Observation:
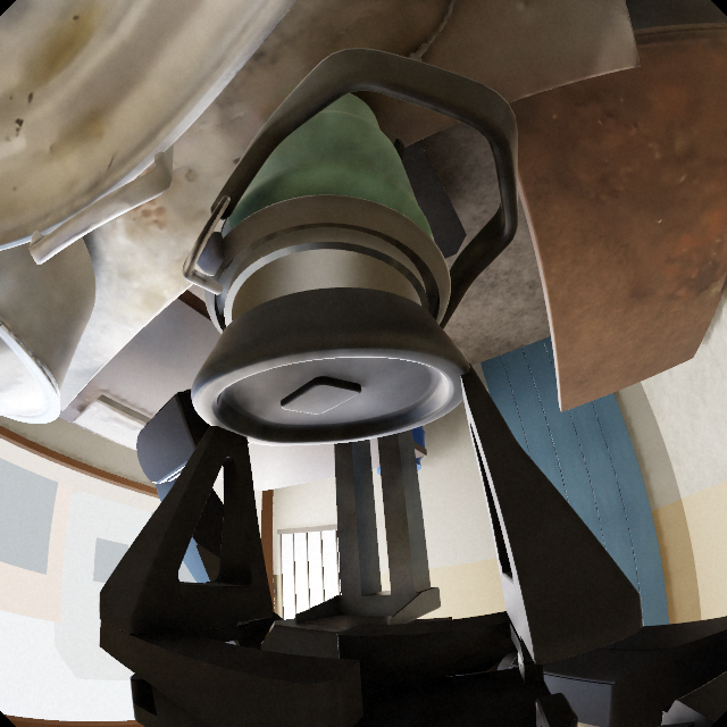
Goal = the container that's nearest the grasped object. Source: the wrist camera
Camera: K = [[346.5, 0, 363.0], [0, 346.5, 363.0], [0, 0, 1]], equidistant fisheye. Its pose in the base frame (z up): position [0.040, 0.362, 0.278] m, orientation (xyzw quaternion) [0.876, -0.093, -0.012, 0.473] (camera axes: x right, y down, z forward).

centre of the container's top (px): (326, 326)
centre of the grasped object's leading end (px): (326, 358)
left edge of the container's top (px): (225, 328)
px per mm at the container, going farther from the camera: 1.9
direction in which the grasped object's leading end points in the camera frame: [-0.11, -0.89, 0.43]
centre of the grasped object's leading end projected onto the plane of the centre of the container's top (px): (326, 339)
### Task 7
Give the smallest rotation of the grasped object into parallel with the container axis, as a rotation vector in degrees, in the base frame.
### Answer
[-8, -1, 0]
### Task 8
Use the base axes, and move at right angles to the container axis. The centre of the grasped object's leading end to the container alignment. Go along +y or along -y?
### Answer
+y
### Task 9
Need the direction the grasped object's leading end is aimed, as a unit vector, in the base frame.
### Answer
[-0.02, 0.14, -0.99]
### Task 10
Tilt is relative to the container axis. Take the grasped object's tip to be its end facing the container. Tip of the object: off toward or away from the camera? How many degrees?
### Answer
Toward, 7°
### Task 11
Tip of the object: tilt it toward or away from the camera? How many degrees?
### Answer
Away, 7°
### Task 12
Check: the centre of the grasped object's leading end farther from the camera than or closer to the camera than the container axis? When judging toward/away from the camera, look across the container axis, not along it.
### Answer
farther
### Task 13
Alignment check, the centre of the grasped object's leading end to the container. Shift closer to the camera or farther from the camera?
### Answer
closer
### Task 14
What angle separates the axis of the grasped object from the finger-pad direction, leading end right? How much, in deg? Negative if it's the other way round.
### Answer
0
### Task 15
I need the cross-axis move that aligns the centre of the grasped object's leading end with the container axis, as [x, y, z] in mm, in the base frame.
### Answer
[2.1, 6.7, 0.0]
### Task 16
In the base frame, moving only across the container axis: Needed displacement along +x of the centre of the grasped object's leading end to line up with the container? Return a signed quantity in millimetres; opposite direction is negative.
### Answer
2.1
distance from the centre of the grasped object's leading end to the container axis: 7.0 mm
